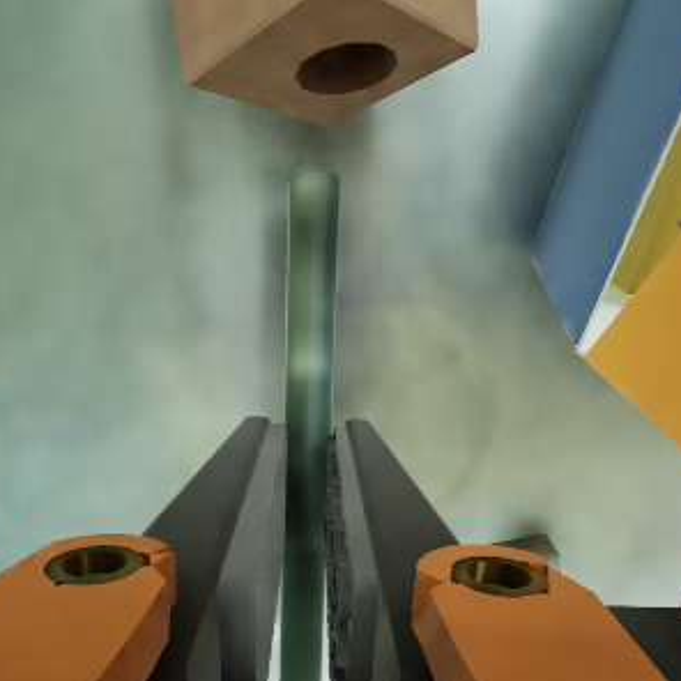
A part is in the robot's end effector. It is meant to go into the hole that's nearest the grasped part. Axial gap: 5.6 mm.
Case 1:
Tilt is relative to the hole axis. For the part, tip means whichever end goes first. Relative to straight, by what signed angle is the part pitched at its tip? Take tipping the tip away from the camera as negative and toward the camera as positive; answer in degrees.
-2°
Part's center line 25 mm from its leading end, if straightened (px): (331, 338)
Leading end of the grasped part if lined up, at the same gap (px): (350, 120)
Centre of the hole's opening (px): (346, 70)

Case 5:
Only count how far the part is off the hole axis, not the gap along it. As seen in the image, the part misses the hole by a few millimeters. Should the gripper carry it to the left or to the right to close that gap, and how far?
To the right, 5.7 mm

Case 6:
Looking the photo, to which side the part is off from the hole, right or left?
Left

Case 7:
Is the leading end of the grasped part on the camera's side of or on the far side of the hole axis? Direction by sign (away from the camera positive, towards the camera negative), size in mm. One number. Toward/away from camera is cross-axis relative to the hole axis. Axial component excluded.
18.8
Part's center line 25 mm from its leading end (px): (310, 338)
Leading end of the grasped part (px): (315, 174)
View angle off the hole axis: 67°
